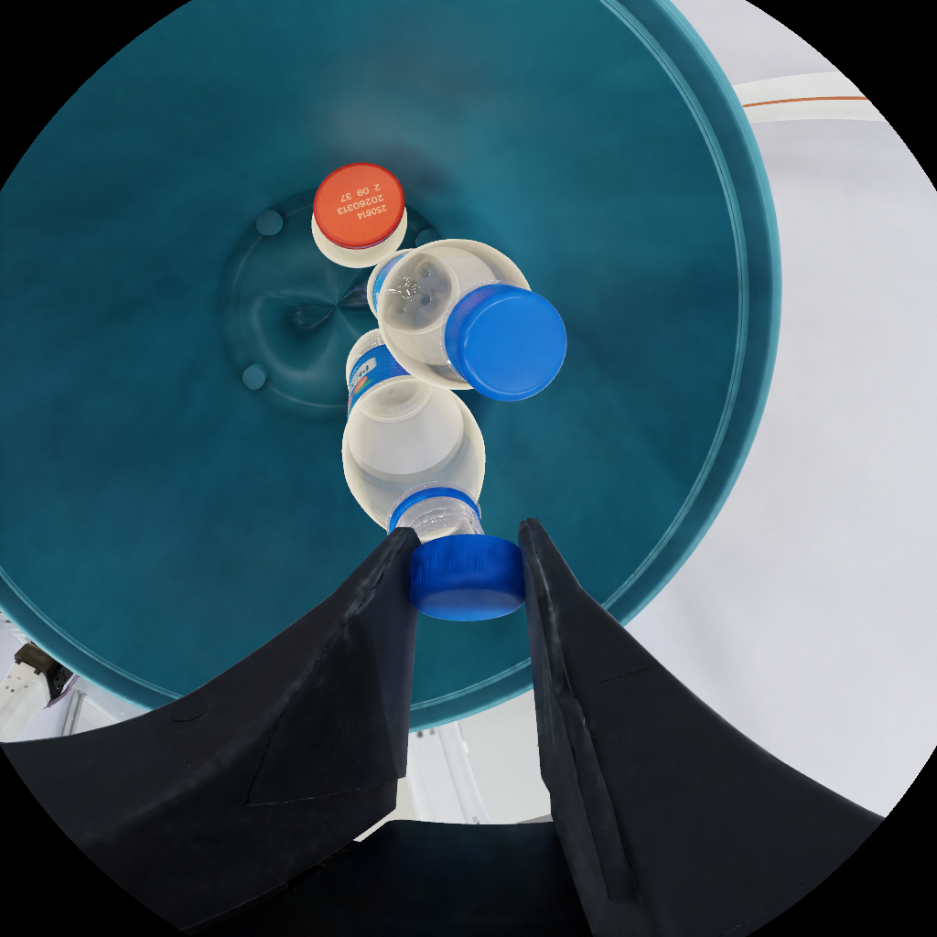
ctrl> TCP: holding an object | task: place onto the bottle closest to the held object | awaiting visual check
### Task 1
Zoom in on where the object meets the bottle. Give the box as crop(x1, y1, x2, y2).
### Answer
crop(350, 460, 550, 660)
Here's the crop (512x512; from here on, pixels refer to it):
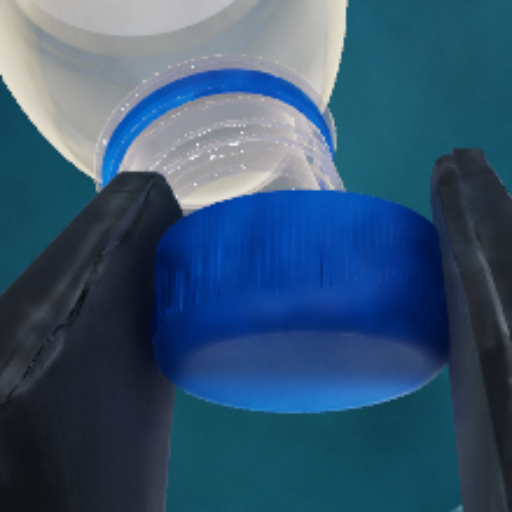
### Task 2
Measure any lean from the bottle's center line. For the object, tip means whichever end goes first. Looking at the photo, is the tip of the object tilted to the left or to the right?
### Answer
To the right.
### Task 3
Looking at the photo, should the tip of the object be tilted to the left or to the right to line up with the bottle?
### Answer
To the left.
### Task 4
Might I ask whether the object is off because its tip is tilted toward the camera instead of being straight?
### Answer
Yes
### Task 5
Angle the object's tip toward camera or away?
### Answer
away
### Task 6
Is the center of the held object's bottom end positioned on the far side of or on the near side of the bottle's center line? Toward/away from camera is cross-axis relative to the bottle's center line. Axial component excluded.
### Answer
near side
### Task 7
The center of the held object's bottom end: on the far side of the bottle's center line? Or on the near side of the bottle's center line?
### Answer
near side
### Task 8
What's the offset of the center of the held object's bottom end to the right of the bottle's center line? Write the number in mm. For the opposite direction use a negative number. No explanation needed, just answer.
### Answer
5.3
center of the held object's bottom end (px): (300, 260)
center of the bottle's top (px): (244, 244)
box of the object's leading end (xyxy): [156, 188, 445, 315]
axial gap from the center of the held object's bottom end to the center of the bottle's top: 11.4 mm
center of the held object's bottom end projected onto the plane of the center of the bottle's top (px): (273, 190)
